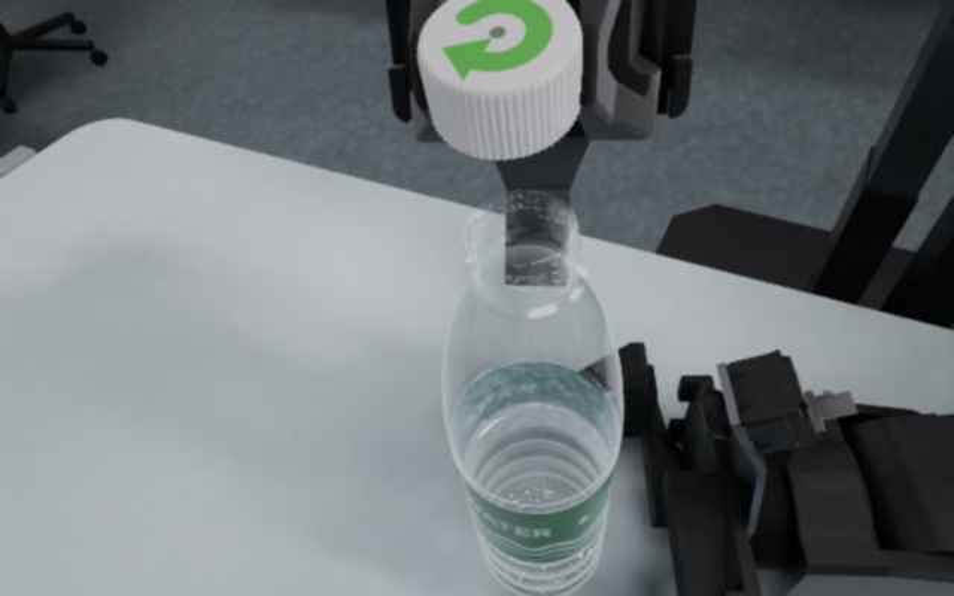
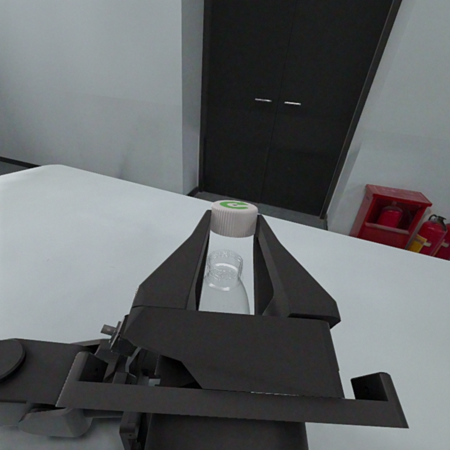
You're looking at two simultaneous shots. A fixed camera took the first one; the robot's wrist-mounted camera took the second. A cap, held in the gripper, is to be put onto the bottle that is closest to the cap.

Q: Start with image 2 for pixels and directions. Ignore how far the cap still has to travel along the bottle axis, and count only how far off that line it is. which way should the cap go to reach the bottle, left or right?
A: left

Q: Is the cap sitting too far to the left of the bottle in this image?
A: No

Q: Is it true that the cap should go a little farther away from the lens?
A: Yes

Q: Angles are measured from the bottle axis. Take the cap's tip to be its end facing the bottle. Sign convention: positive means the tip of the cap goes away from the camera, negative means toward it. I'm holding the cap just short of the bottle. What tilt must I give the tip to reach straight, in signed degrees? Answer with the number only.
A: 12

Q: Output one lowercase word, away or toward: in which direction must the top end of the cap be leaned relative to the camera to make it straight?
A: toward

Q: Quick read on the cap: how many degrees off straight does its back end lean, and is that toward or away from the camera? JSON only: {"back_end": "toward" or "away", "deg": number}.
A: {"back_end": "away", "deg": 12}
